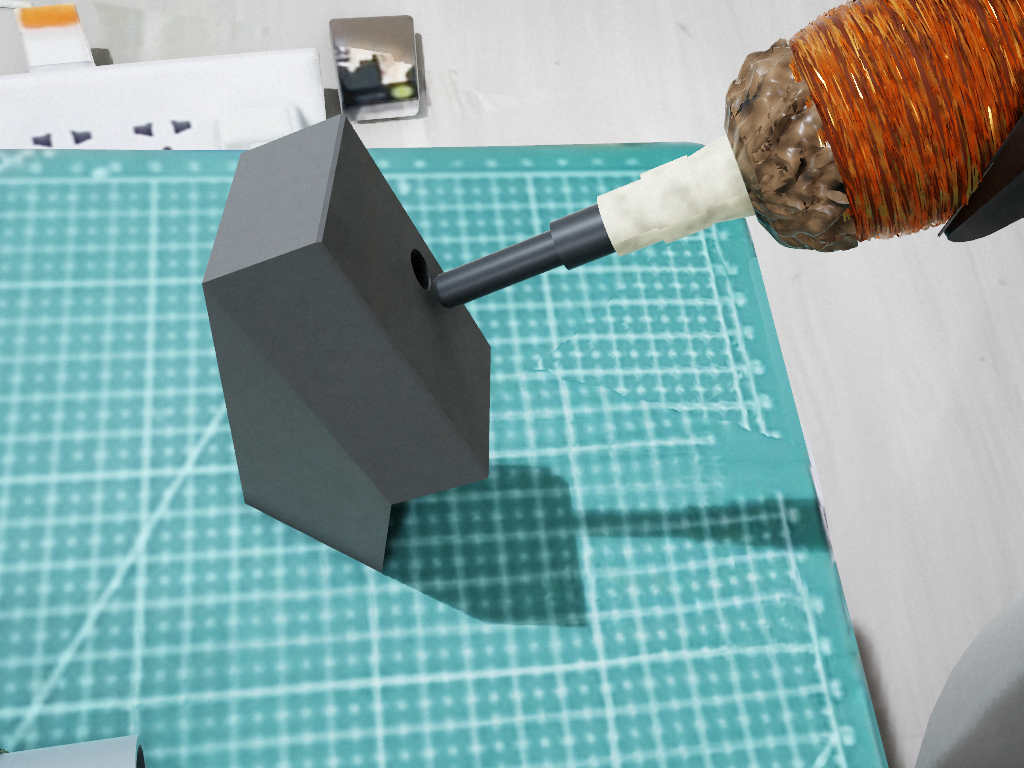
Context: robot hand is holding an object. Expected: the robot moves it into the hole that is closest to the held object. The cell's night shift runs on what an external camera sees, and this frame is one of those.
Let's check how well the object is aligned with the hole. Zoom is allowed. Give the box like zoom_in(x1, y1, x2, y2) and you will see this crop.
zoom_in(380, 190, 570, 380)
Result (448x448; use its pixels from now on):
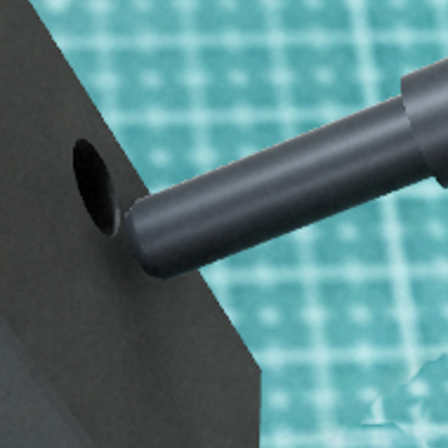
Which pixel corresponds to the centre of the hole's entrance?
(96, 187)
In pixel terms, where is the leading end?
(141, 244)
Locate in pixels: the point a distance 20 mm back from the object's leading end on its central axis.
(386, 147)
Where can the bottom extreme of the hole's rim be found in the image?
(113, 236)
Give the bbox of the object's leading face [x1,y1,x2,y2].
[121, 204, 161, 285]
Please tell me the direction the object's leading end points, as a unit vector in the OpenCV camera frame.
[-0.91, 0.33, 0.26]
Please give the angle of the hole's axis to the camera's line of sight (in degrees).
70 degrees
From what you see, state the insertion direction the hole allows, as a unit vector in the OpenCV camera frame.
[-0.92, 0.27, 0.29]
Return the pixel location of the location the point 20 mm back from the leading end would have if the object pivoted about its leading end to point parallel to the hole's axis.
(389, 163)
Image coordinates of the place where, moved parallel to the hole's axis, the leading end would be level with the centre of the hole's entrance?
(120, 251)
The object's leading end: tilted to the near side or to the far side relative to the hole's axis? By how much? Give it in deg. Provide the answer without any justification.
near side, 2 degrees
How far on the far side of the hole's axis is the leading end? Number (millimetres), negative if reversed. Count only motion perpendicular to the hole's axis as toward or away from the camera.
1
